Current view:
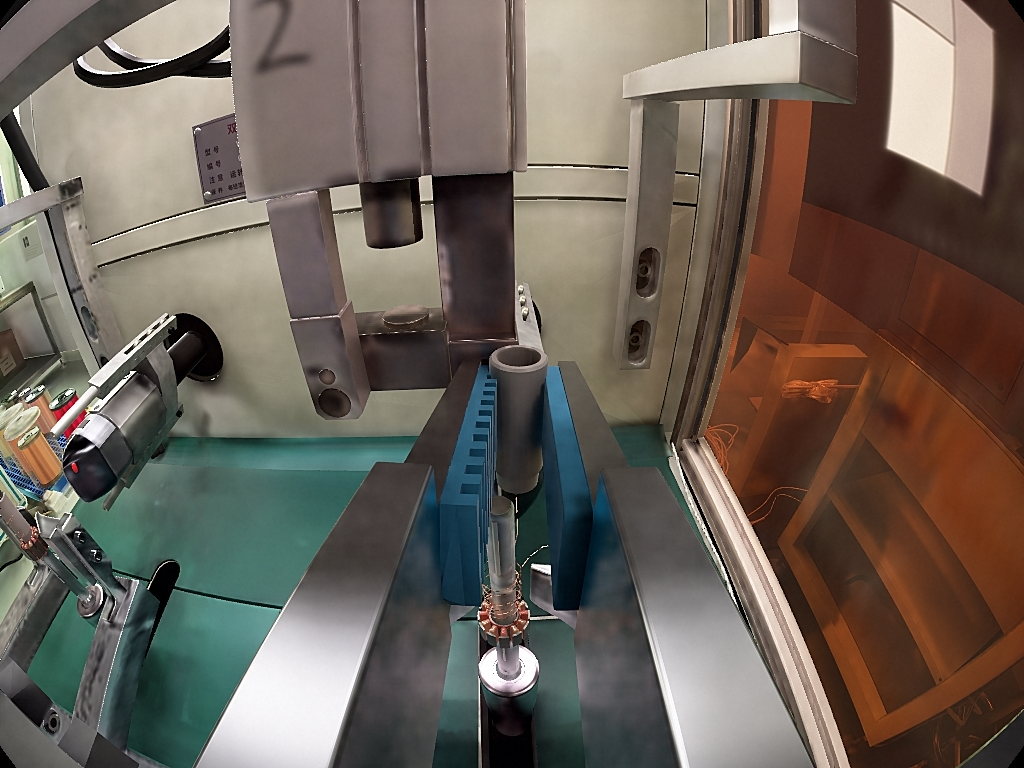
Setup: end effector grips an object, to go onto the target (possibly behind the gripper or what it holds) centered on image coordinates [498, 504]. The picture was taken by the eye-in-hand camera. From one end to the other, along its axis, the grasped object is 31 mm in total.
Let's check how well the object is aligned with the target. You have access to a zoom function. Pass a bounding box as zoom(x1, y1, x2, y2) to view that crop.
zoom(430, 360, 620, 550)
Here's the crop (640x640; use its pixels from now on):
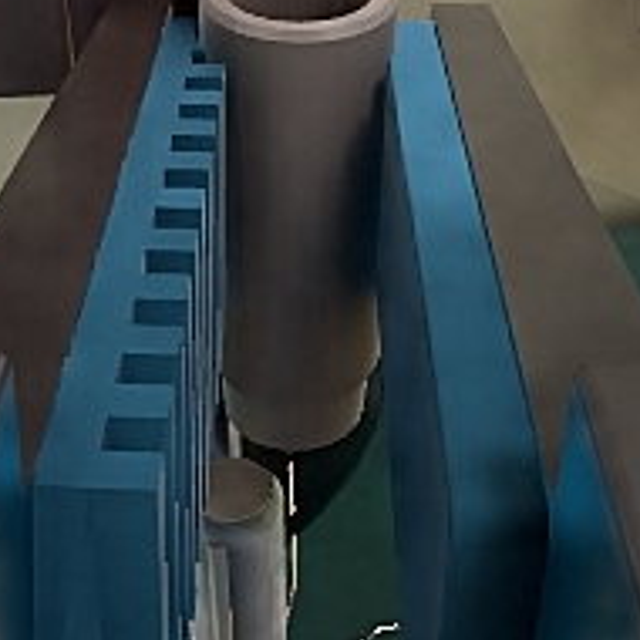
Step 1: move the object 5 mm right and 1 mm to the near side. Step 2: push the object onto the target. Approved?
Not yet. That move goes the wrong way. Swing the object's top 4° to the near side, pivoting on its lower end. Move the object 5 mm left and 1 mm to the near side. Then guide it straight on.
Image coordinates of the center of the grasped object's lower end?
[293, 402]
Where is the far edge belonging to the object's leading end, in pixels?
[291, 357]
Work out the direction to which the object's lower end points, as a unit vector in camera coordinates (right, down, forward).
[0.00, 0.87, 0.49]
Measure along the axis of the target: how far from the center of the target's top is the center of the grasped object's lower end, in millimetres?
7 mm
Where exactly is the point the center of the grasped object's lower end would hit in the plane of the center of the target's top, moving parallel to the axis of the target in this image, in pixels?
[294, 470]
